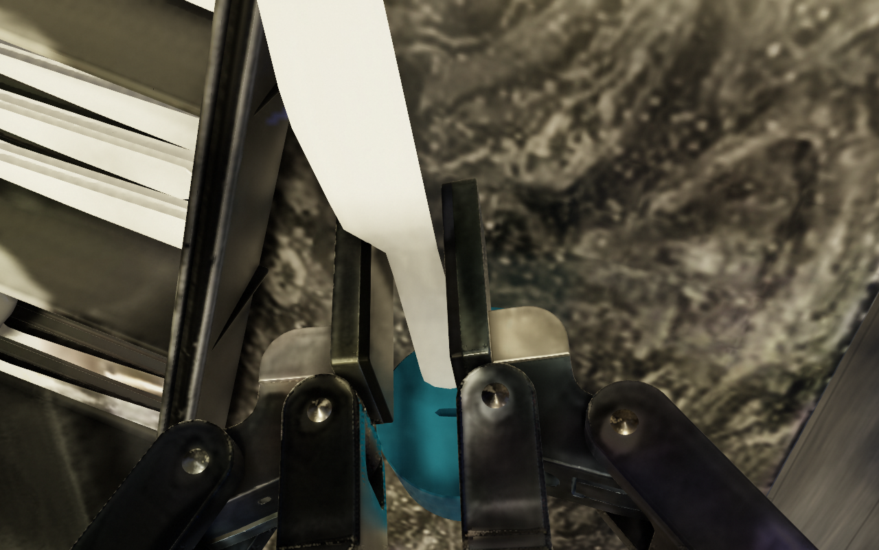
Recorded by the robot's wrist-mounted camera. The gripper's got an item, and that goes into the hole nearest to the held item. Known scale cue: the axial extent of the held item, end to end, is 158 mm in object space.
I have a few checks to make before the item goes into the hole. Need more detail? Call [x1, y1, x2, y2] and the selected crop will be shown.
[350, 300, 510, 460]
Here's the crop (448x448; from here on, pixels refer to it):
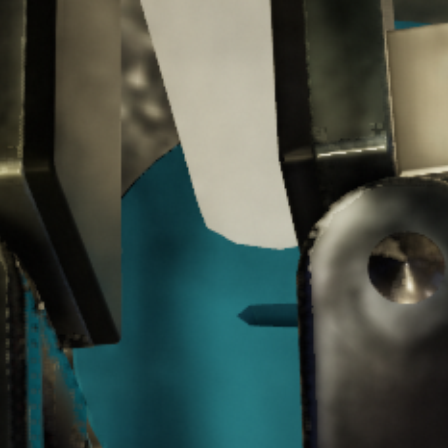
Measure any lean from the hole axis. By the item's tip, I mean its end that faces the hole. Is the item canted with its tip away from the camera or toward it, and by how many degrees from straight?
Tip away from the camera, 5°
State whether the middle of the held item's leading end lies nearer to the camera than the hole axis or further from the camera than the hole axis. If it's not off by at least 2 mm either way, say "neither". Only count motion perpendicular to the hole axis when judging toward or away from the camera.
neither
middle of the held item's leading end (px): [281, 241]
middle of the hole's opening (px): [305, 315]
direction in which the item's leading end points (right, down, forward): [0.12, 0.42, 0.90]
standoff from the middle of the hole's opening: 19 mm
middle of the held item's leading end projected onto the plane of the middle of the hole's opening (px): [304, 311]
